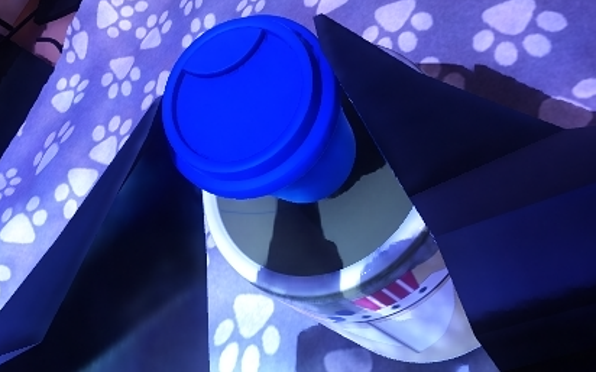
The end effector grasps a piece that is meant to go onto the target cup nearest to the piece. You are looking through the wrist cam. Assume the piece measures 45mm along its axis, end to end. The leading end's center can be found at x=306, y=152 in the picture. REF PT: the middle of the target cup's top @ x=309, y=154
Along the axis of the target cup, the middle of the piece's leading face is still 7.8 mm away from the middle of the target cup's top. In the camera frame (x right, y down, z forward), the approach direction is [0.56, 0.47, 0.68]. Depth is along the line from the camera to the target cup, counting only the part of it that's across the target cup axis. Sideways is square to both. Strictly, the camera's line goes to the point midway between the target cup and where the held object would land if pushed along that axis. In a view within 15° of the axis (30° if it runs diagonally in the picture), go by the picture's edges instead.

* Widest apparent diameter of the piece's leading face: 102 px
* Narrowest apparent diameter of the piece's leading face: 94 px
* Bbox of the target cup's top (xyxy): [204, 39, 447, 298]
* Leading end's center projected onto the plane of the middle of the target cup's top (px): x=320, y=163
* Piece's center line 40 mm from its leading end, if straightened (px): x=213, y=80
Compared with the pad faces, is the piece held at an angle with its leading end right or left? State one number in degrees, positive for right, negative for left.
-2
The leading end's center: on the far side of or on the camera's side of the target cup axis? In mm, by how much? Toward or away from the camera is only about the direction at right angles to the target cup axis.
Camera's side, 4.7 mm
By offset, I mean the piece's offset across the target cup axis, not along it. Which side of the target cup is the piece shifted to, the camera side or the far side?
The camera side, 4.7 mm.
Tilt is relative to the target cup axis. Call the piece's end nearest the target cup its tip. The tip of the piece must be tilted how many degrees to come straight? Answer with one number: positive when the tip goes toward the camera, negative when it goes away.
+14°
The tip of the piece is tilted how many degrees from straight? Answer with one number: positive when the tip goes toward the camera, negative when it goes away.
-14°
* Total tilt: 14 deg
